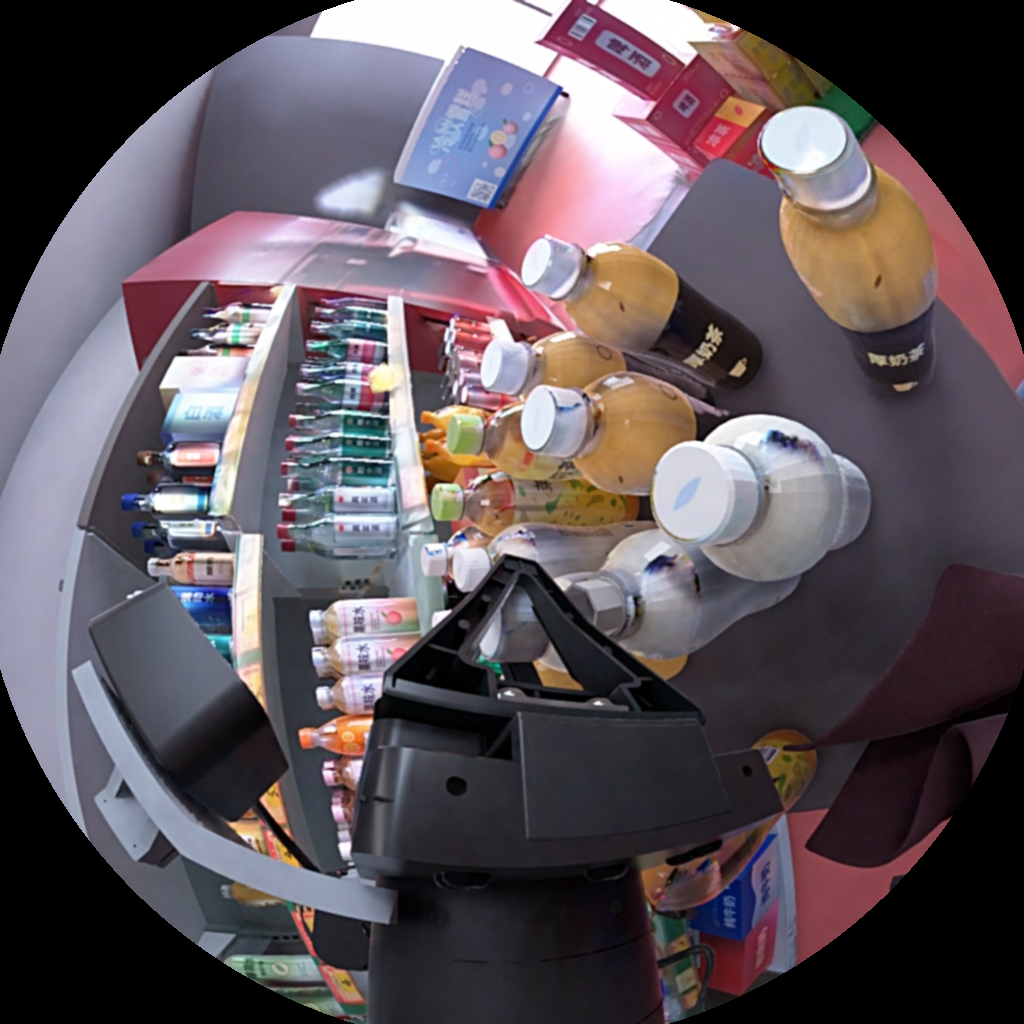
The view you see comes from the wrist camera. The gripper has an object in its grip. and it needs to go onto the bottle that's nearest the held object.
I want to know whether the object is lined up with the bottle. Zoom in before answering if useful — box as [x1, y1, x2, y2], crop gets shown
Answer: [440, 550, 620, 730]
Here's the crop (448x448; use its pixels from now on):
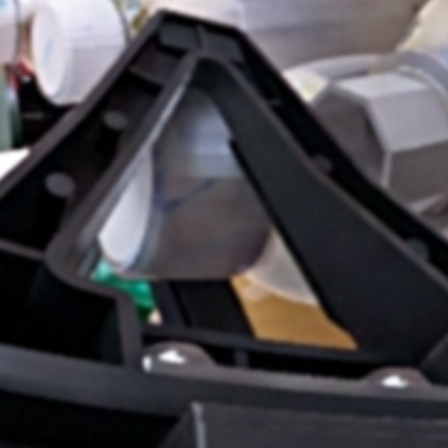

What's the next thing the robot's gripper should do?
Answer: Tilt the object's back end 9° toward the bottom of the picture and 6° toward the viewer, pivoting on its leading end. Shift the object 3.9 mm away from the viewer. Then slide it straight on.
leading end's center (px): (235, 174)
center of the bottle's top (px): (340, 156)
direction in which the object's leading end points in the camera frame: [0.93, 0.12, 0.36]
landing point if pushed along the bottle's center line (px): (354, 152)
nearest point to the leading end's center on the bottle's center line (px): (221, 177)
